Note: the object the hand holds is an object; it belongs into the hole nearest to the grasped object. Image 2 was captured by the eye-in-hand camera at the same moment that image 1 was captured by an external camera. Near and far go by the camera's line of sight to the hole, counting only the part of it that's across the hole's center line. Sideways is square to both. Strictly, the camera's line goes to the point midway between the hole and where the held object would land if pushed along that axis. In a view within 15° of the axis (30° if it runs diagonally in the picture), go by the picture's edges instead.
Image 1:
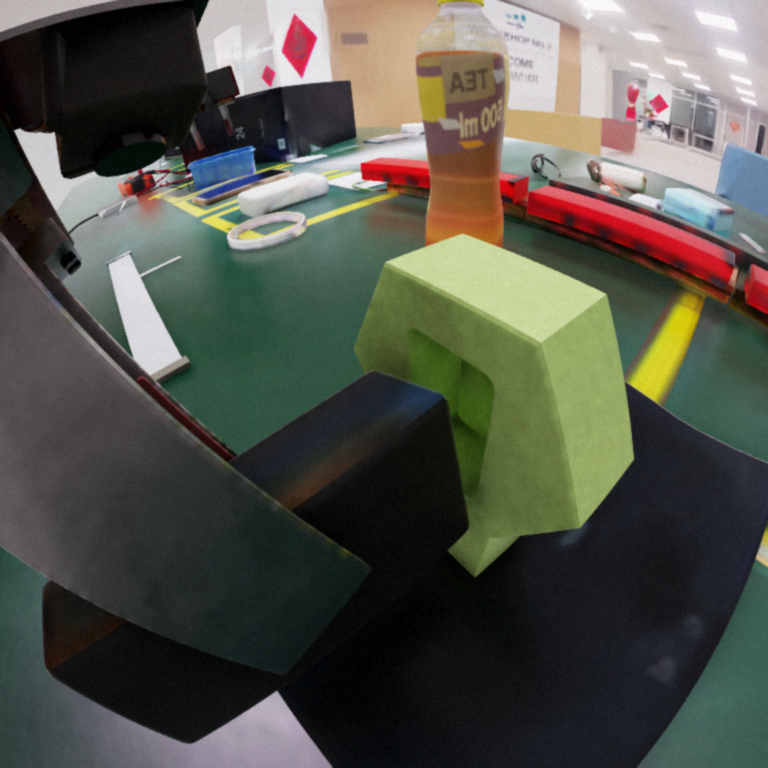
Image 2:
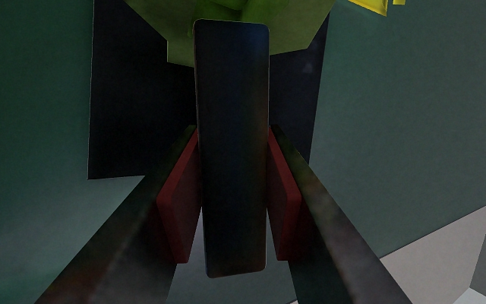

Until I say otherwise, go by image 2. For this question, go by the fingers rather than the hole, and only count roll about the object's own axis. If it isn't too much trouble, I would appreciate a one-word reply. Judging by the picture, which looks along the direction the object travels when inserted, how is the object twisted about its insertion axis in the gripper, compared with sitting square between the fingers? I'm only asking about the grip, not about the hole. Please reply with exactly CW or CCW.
CW

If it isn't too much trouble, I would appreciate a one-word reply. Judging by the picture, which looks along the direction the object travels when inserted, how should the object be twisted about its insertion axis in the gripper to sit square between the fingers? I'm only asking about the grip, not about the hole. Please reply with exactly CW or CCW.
CCW

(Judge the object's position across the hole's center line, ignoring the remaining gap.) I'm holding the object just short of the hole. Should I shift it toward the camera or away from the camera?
I should shift it toward the camera.

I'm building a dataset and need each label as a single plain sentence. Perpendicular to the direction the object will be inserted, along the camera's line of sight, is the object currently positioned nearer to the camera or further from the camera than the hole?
It is positioned further from the camera.

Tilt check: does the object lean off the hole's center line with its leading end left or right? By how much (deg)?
Left, 5 degrees

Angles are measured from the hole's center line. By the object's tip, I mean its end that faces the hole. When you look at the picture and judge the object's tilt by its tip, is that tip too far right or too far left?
The tip is too far left.

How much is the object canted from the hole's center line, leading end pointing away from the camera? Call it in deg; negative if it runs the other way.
-1

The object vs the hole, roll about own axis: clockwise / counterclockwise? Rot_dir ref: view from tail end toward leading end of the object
Counterclockwise

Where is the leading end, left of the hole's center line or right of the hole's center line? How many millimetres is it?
0 mm
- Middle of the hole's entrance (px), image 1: (445, 422)
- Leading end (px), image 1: (427, 451)
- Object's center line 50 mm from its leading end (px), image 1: (251, 586)
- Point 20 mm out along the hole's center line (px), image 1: (378, 467)
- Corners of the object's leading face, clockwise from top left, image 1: (375, 365), (451, 391), (473, 527), (412, 490)
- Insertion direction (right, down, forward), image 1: [0.79, -0.46, 0.40]
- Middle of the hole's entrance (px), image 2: (228, 22)
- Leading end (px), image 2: (227, 46)
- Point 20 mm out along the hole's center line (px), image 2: (225, 77)
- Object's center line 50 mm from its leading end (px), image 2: (230, 165)
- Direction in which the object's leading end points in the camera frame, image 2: [-0.01, -0.98, -0.17]
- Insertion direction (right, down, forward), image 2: [0.08, -0.99, -0.15]
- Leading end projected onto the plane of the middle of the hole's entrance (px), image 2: (228, 28)
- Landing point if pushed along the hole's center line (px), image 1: (449, 436)
